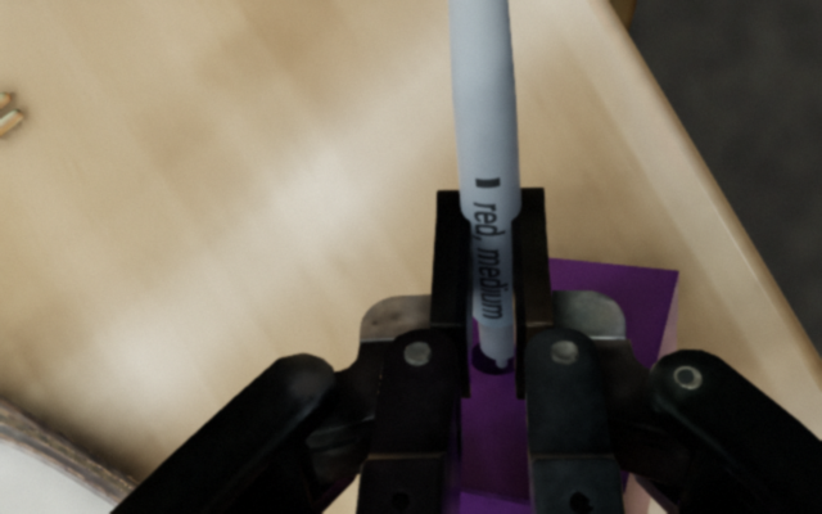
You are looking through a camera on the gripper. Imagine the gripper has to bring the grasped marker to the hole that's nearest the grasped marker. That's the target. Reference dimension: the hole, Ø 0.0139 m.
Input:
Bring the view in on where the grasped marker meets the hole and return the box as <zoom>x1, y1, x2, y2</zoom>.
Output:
<zoom>330, 190, 610, 470</zoom>
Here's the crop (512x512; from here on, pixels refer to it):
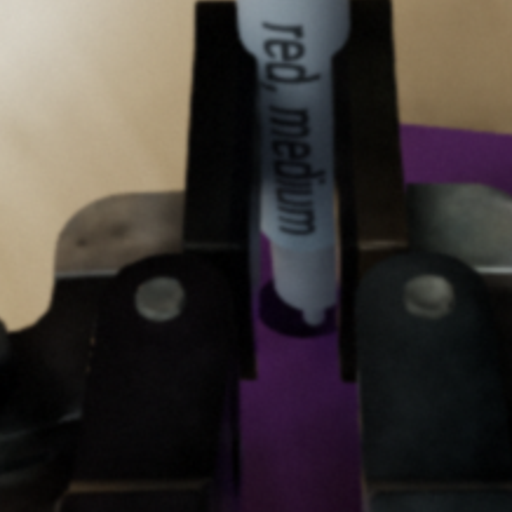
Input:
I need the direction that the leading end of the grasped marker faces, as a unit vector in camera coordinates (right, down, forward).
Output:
[0.11, 0.66, 0.75]
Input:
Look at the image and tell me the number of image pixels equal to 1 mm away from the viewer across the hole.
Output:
5.1
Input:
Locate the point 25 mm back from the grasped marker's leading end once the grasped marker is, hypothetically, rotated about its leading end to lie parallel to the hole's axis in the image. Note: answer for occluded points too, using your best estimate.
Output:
[298, 161]
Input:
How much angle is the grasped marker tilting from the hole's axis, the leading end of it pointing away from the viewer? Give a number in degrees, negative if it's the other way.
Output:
15
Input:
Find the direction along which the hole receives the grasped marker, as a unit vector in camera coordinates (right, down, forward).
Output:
[0.13, 0.82, 0.56]
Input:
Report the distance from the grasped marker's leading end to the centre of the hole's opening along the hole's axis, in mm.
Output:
0.2
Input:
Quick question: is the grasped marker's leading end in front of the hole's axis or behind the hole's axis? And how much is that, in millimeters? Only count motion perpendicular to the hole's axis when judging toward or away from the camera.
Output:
4.1 mm in front
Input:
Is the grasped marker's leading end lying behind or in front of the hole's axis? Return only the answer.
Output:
in front
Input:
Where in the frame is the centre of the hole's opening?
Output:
[308, 301]
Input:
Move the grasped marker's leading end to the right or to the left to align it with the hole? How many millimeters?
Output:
0.5 mm left
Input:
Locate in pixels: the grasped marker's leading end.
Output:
[314, 320]
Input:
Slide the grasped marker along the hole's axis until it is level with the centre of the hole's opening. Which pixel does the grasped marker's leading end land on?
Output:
[314, 322]
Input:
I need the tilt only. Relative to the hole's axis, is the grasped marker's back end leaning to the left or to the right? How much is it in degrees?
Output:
1° right
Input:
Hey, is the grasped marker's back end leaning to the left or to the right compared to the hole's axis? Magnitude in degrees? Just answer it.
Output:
1° right
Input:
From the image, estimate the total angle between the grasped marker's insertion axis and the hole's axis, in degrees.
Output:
15
